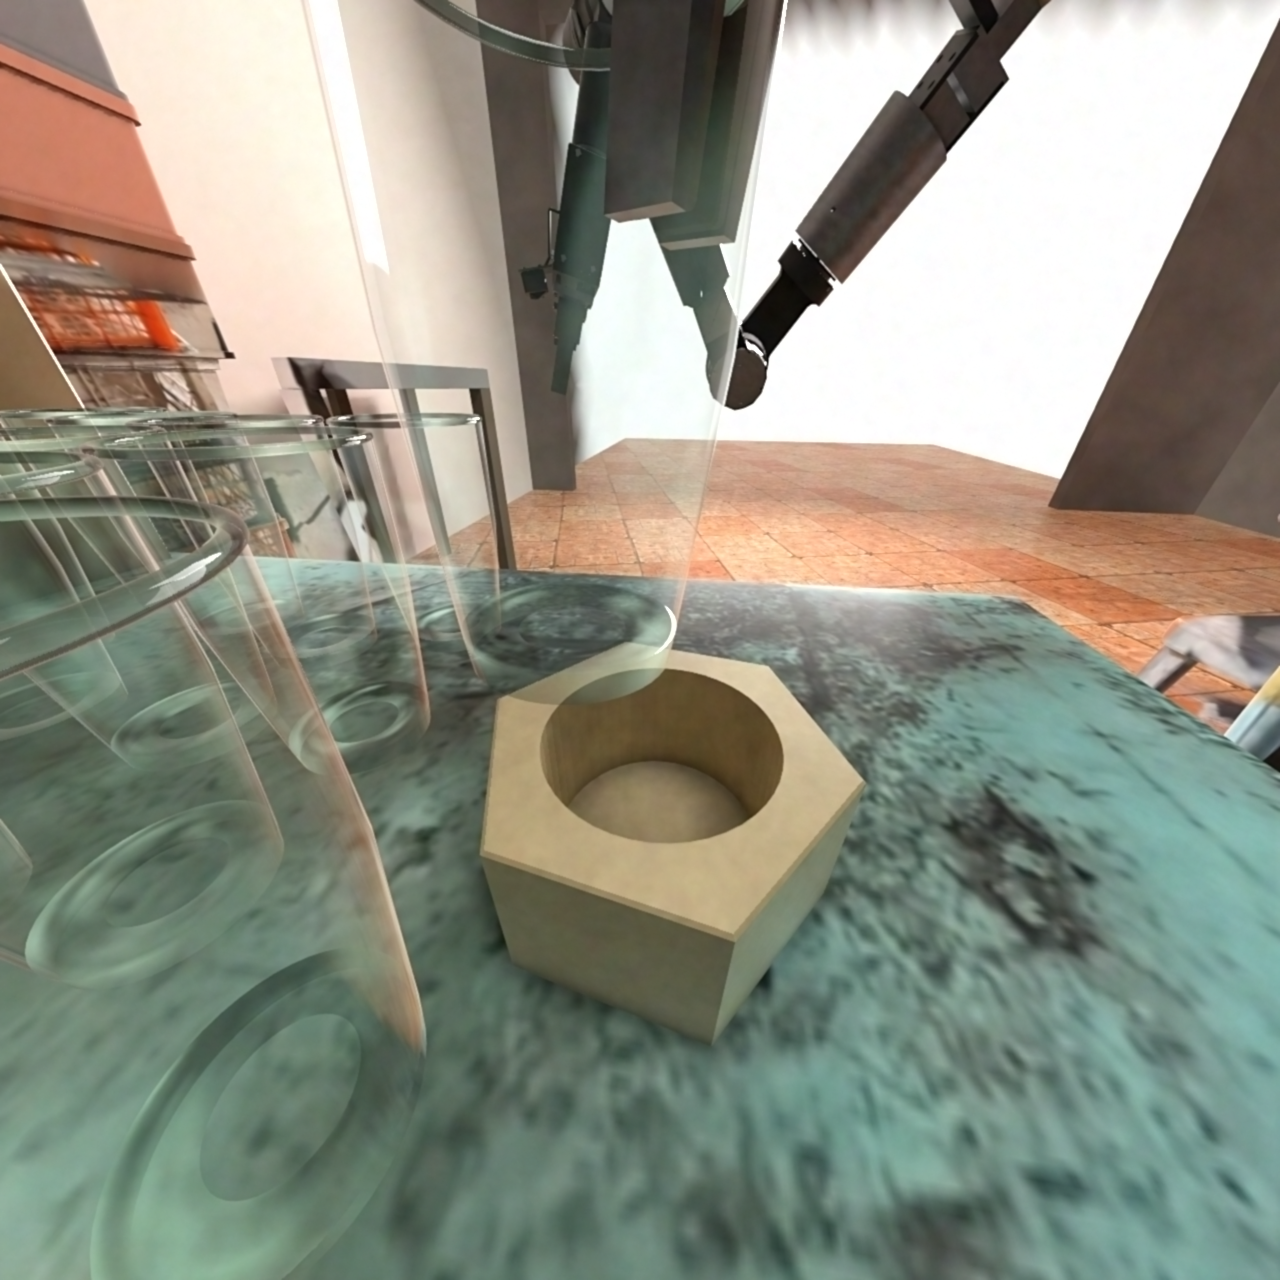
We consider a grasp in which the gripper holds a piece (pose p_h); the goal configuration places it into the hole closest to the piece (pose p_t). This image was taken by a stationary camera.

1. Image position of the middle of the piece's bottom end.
(573, 647)
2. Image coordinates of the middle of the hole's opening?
(660, 735)
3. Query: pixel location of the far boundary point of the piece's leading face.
(579, 608)
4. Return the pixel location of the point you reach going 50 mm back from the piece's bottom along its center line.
(565, 406)
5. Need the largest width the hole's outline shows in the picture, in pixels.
244 px
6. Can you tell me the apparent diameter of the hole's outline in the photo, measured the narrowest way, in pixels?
174 px
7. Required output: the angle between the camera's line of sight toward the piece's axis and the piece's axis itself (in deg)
60.7 degrees
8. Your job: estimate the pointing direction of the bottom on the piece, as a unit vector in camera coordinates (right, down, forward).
[-0.04, 0.88, 0.47]
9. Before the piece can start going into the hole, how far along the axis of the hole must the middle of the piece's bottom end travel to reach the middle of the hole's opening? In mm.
21.9 mm
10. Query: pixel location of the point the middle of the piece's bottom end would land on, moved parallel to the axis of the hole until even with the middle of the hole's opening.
(579, 719)
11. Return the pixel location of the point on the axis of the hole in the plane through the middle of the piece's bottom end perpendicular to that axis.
(663, 661)
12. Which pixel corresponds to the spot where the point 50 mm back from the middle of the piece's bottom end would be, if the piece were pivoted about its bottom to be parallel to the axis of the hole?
(552, 406)
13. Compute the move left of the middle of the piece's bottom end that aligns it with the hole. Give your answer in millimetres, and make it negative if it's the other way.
-20.4
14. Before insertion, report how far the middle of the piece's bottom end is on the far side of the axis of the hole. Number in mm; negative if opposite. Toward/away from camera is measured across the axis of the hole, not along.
7.0
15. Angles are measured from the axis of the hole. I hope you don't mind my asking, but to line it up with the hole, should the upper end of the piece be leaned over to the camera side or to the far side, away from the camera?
Camera side
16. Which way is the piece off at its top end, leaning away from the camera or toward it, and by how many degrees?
Away from the camera, 2.1°
